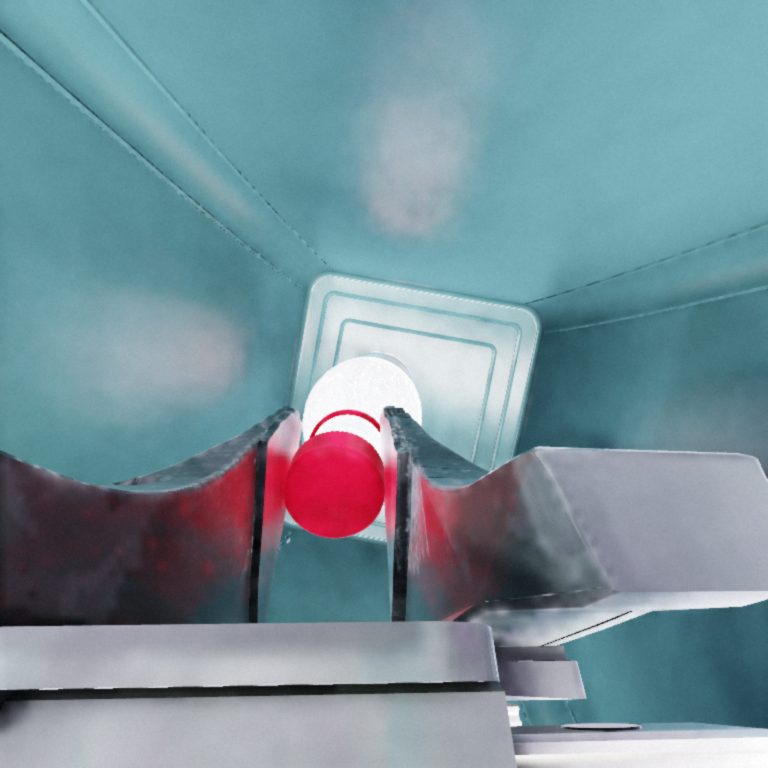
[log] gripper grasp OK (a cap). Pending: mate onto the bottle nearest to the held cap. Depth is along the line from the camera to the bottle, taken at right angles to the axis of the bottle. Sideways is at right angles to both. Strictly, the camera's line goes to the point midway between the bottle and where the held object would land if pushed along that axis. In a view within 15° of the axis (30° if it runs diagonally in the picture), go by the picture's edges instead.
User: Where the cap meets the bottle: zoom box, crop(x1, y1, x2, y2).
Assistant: crop(240, 420, 400, 580)
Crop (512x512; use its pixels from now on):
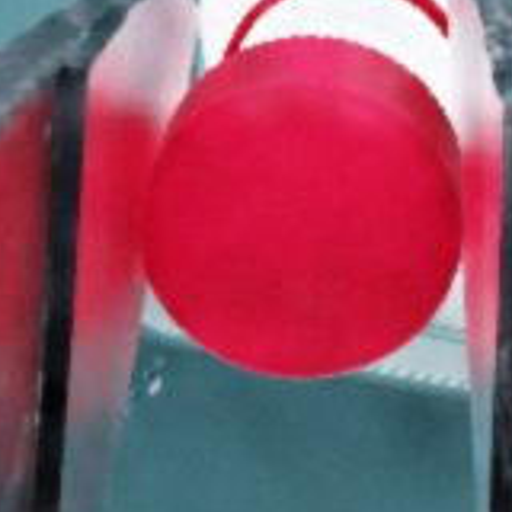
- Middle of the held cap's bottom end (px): (312, 175)

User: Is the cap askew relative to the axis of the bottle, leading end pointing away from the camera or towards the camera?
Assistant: Towards

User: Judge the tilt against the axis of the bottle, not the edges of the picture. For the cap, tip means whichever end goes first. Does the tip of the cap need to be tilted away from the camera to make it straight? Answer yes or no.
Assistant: yes
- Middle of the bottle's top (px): (330, 130)

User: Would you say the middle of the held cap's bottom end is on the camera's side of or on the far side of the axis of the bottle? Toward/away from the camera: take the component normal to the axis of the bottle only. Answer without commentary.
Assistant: Far side

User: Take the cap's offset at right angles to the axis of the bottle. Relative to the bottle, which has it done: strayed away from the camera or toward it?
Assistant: away
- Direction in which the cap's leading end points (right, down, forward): [-0.02, -0.25, 0.97]
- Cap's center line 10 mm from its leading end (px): (302, 224)
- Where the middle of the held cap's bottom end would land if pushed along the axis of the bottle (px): (323, 152)
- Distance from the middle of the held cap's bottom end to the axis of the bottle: 2.7 mm
